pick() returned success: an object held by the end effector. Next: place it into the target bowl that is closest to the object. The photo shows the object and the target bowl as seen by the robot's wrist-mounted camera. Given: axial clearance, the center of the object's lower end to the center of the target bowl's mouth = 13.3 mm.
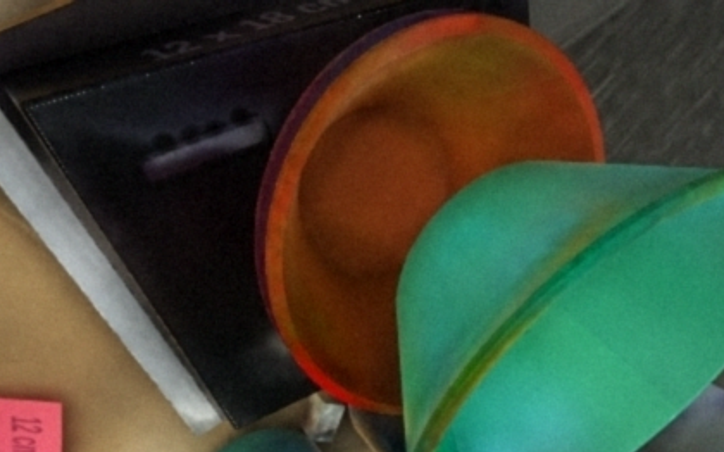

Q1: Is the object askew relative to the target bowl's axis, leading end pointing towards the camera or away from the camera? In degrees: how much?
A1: 10° towards
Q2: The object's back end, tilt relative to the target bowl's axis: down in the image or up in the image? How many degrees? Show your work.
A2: Leading end at (488, 261)
50 mm back along its center line: (598, 378)
If it were straight, that would be at (610, 338)
The difference has a component of 41.0 px down in the image
At about 4.14 px/mm, that's 41.0 / 4.14 = 9.9 mm
Its back end leans asin(9.9 / 50) = 11° that way, so its leading end points up in the image
=> 11° down
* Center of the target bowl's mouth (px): (460, 250)
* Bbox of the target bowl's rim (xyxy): [284, 36, 595, 404]
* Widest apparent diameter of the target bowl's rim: 384 px
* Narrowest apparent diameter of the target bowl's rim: 289 px
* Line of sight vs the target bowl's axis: 41°
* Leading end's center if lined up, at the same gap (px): (485, 266)
